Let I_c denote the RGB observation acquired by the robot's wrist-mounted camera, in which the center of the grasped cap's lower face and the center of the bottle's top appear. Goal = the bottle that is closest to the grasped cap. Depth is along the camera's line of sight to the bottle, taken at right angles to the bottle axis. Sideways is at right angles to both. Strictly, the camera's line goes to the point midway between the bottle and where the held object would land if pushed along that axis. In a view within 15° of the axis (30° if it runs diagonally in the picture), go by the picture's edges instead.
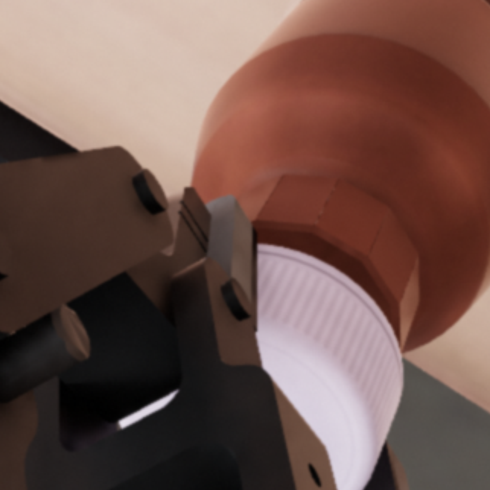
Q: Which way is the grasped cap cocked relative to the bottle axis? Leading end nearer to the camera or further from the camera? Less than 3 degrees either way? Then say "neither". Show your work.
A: If it were straight, the grasped cap would be seen about 40° from end-on
It's seen about 41° from end-on
Its tail end leans 41 - 40 = 1° further from the camera, so its leading end points nearer to the camera
Final answer: neither

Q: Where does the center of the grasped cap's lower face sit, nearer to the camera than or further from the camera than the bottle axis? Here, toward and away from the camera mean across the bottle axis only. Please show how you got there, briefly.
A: Leading end at (276, 351), bottle at (291, 318)
Gap along the axis ≈ 2.1 mm
Pushed straight on, it lands at (280, 344)
Its miss has a component of 28.2 px further from the camera
Scale that way ≈ 4.94 px/mm
Offset = 28.2 / 4.94 = 5.7 mm
Final answer: further

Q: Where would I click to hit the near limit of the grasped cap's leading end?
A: (324, 256)

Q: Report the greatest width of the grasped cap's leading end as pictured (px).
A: 261 px

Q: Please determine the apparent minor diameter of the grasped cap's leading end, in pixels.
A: 199 px

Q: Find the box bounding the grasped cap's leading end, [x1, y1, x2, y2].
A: [154, 239, 404, 453]

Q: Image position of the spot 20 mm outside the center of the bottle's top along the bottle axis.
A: (253, 395)

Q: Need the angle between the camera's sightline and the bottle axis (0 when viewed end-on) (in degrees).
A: 38 degrees

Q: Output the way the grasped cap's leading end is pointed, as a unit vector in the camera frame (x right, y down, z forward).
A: [0.26, -0.48, 0.84]

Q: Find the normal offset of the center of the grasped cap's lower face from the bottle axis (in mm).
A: 5.7 mm
